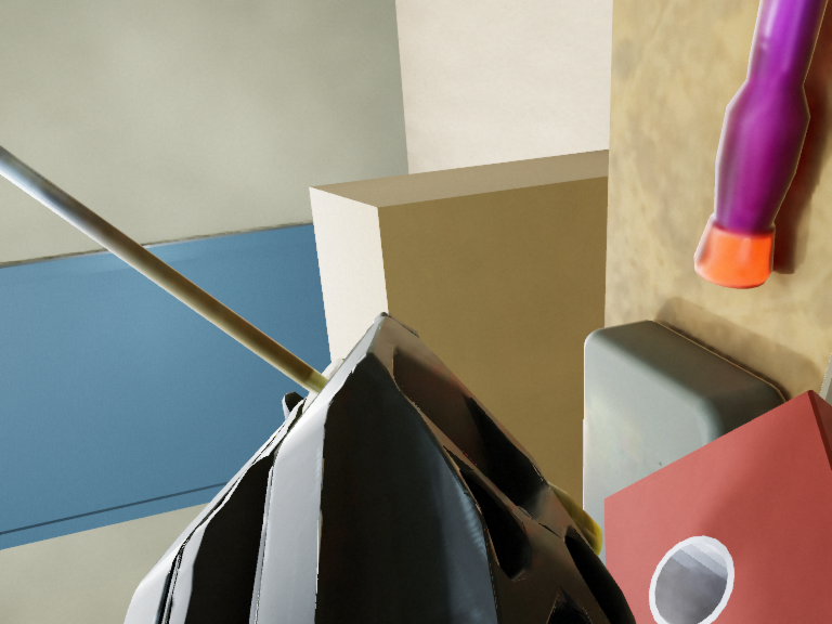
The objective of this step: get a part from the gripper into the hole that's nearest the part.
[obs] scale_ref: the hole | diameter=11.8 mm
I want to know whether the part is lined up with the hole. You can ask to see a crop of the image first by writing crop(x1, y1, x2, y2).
crop(490, 304, 810, 624)
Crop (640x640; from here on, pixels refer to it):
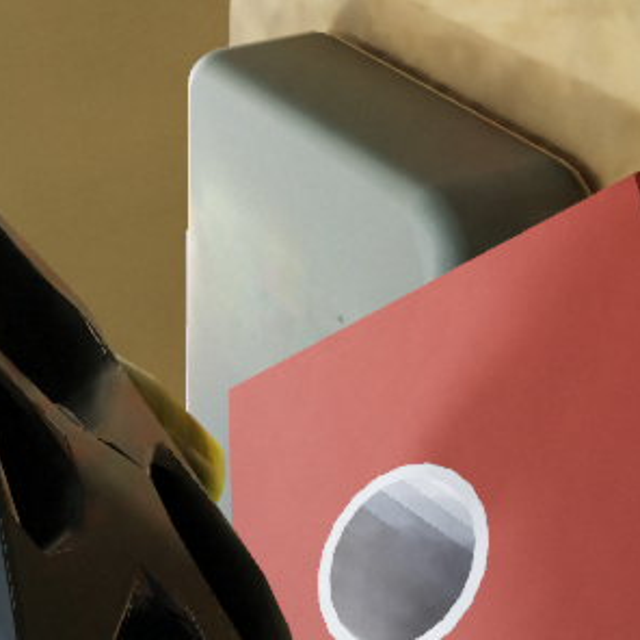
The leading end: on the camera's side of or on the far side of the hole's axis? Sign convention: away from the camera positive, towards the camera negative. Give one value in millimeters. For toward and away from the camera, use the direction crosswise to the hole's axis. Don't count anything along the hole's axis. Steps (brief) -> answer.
Leading end at (180, 490), hole at (399, 559)
Gap along the axis ≈ 16.4 mm
Pushed straight in, it lands at (352, 605)
Its miss has a component of 17.0 px away from the camera
Scale that way ≈ 11.25 px/mm
Offset = 17.0 / 11.25 = 1.5 mm
Answer: +1.5
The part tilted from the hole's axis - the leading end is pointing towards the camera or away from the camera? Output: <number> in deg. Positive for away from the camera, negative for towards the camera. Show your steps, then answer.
Leading end at (180, 490)
10 mm back along its center line: (64, 417)
If it were straight, that would be at (66, 415)
The difference has a component of 0.6 px away from the camera
At about 8.72 px/mm, that's 0.6 / 8.72 = 0.1 mm
Its tail end leans asin(0.1 / 10) = 1° that way, so its leading end points towards the camera
Answer: -1
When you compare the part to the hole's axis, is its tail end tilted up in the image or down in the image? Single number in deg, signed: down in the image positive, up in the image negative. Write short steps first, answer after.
Leading end at (180, 490)
10 mm back along its center line: (64, 417)
If it were straight, that would be at (66, 415)
The difference has a component of 3.3 px down in the image
At about 16.2 px/mm, that's 3.3 / 16.2 = 0.2 mm
Its tail end leans asin(0.2 / 10) = 1° that way, so its leading end points up in the image
Answer: +1
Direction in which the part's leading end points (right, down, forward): [0.79, 0.54, 0.30]
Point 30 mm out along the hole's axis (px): (72, 334)
